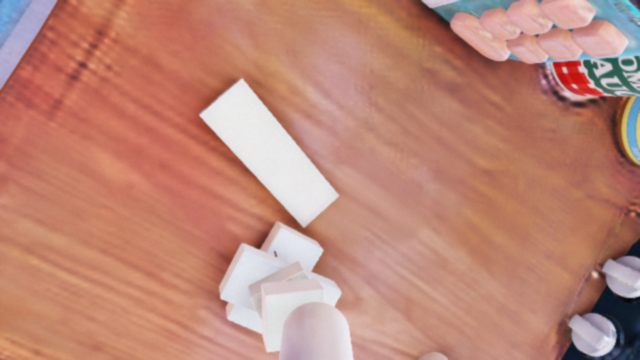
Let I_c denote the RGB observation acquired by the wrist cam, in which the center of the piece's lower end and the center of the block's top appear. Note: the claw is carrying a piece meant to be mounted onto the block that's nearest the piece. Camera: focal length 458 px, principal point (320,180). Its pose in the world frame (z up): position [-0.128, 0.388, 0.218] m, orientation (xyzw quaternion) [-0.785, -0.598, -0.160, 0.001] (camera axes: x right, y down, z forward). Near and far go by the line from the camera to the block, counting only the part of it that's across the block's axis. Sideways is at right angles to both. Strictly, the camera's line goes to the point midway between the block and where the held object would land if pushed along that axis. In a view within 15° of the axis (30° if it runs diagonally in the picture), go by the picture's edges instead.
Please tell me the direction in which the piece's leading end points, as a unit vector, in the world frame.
[0.05, 0.25, -0.97]

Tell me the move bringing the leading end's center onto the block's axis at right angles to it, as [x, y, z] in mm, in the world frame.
[0.3, -6.5, 0.0]

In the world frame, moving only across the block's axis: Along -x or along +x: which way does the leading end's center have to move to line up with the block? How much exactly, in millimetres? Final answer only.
0.3 mm +x

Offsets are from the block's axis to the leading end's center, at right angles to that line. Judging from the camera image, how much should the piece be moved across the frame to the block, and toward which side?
6.4 mm toward the left

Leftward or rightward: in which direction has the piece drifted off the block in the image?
Rightward
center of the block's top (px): (295,320)
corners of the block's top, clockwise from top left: (265,295), (325,288), (324,345), (266,353)
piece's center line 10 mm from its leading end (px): (315,344)
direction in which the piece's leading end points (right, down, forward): [0.00, -0.21, 0.98]
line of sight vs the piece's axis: 30°
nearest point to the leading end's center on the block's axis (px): (302,337)
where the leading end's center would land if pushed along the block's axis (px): (308,315)
